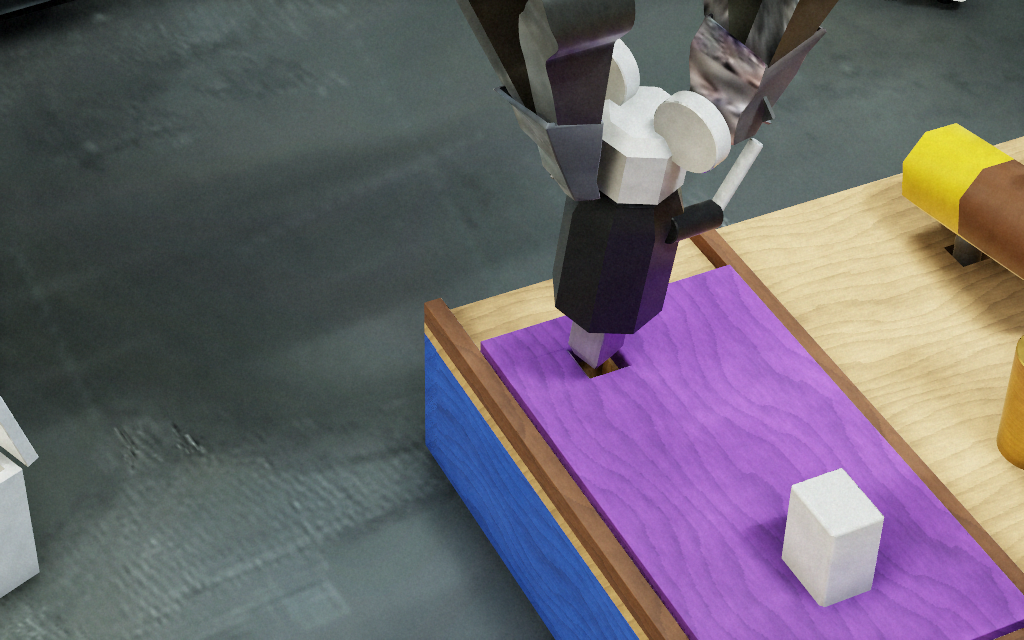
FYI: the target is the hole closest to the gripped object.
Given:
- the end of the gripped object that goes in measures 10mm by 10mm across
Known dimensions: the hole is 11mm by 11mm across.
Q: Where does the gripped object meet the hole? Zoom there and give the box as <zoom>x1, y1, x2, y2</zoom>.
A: <zoom>500, 200, 720, 420</zoom>
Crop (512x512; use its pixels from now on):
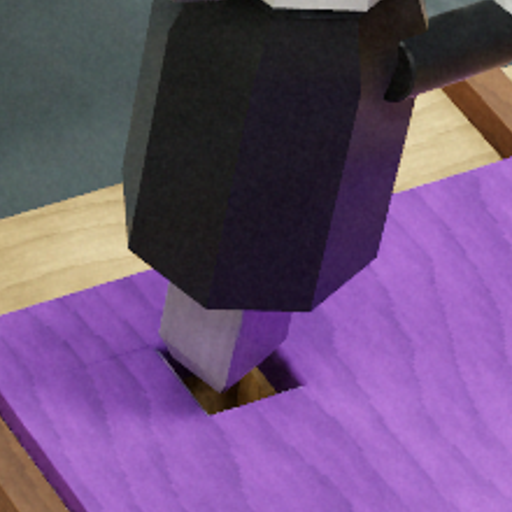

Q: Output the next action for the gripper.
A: Tilt the gripped object's upper end 6° to the left and 10° away from the viewer, pivoting on its leading end. Roll it 22° clockwise, as seen from its upper end. Shift the gripped object 1.4 mm to the right and 1.0 mm away from the viewer. Then guide it straight in.

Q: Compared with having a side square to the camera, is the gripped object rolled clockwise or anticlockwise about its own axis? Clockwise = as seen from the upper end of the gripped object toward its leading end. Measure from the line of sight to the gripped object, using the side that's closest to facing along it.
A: Clockwise
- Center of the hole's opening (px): (230, 364)
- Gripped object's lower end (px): (217, 358)
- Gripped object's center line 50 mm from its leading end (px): (284, 48)
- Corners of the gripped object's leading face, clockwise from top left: (164, 357), (214, 317), (270, 360), (221, 401)
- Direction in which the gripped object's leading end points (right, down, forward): [-0.11, 0.63, 0.77]
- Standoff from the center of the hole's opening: 1.6 mm
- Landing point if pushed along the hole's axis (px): (217, 369)
